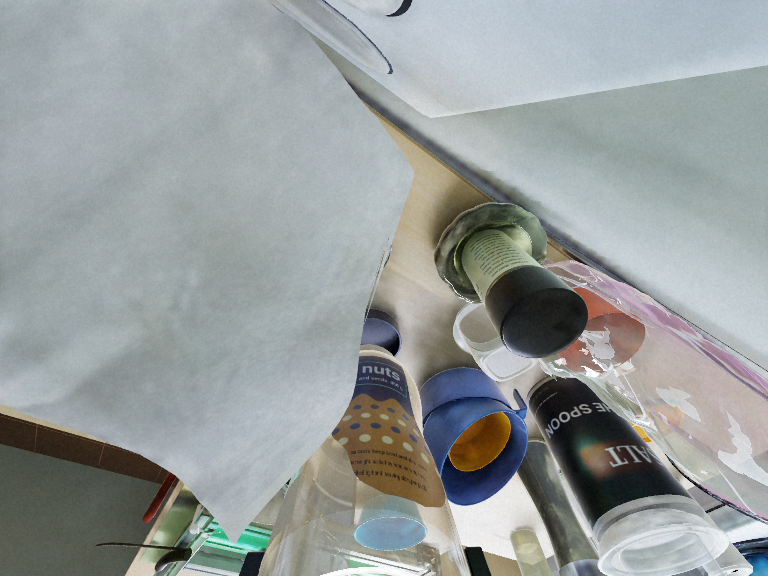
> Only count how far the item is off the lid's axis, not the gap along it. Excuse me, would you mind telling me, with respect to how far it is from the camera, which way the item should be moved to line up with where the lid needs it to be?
Nearer the camera

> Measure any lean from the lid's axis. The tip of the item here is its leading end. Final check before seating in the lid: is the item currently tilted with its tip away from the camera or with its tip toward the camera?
It is tilted with its tip 20° away from the camera.

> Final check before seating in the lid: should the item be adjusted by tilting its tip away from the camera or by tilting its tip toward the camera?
It should be adjusted by tilting its tip 20° toward the camera.

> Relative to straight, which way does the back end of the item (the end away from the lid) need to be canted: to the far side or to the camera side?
Far side
